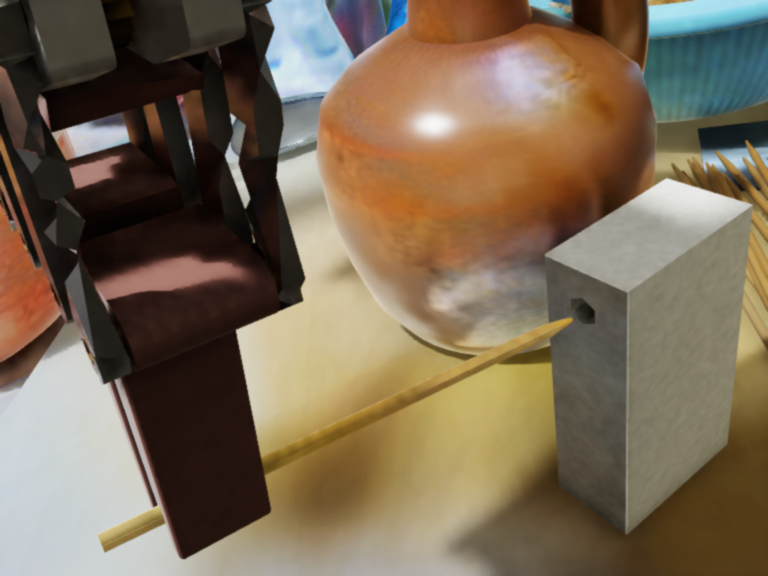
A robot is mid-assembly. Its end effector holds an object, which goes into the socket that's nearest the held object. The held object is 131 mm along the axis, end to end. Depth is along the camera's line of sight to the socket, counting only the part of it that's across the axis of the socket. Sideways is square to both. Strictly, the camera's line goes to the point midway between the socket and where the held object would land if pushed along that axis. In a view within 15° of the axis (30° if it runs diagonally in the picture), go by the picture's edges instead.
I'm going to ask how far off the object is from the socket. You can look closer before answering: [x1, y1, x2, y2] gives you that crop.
[490, 260, 630, 400]
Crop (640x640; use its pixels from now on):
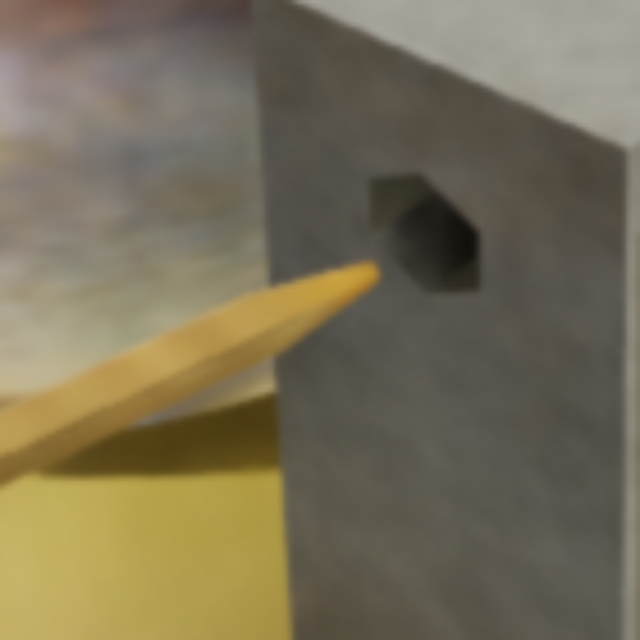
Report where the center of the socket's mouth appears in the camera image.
[423, 234]
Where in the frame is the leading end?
[370, 272]
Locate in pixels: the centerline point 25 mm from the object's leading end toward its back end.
[56, 420]
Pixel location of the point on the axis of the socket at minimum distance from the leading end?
[364, 275]
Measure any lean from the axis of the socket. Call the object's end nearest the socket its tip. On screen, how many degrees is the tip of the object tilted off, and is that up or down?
7°, down
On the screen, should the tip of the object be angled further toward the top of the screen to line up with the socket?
Yes
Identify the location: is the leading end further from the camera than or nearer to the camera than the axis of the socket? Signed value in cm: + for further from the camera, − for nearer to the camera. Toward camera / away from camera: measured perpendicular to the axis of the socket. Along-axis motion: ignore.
-0.08
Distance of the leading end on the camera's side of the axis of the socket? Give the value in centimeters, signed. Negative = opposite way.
0.08
